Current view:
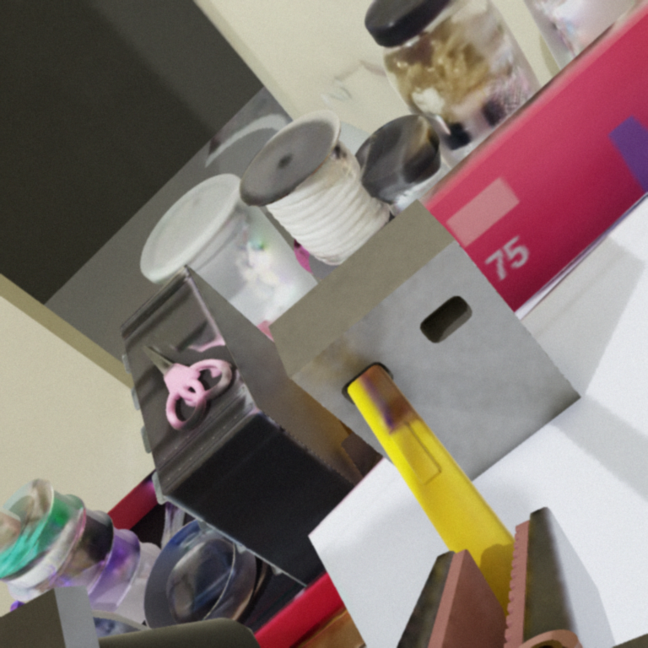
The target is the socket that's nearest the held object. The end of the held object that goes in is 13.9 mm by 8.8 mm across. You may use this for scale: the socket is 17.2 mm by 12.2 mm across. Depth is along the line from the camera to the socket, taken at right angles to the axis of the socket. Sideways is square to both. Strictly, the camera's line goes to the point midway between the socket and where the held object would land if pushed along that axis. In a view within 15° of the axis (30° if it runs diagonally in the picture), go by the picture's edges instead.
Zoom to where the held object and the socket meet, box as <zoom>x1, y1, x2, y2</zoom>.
<zoom>260, 300, 470, 510</zoom>
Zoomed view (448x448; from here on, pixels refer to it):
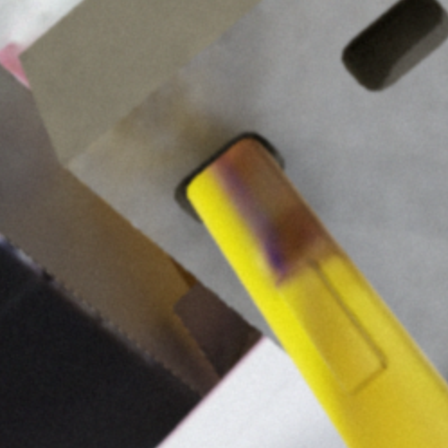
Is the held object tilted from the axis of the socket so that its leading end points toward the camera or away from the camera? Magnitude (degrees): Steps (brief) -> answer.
If it were straight, the held object would be seen about 41° from end-on
It's seen about 34° from end-on
Its back end leans 41 - 34 = 7° toward the camera, so its leading end points away from the camera
Answer: Away, 7°
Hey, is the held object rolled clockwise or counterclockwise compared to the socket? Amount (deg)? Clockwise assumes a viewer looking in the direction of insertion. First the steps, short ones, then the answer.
Across its leading end, its midline runs from (195, 200) to (259, 145)
Matched to the socket, that would run from (196, 201) to (257, 144)
So it's rolled about 3° clockwise
Answer: Clockwise, 3°
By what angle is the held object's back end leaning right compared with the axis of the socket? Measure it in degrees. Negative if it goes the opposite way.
+4
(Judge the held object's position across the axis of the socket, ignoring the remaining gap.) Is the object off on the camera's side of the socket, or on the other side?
the camera's side
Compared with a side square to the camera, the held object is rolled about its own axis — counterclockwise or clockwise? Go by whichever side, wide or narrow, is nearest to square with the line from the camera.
Counterclockwise
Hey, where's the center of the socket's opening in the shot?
(229, 179)
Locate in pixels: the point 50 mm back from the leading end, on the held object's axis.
(356, 356)
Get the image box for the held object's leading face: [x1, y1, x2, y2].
[187, 136, 266, 209]
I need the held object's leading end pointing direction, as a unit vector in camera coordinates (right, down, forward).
[-0.28, -0.39, 0.88]
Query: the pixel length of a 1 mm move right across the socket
6.4
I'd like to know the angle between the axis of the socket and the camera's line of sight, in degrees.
42°
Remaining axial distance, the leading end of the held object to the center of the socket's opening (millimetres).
2.6 mm
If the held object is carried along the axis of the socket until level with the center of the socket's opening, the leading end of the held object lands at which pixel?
(221, 163)
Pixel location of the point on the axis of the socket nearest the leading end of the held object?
(235, 189)
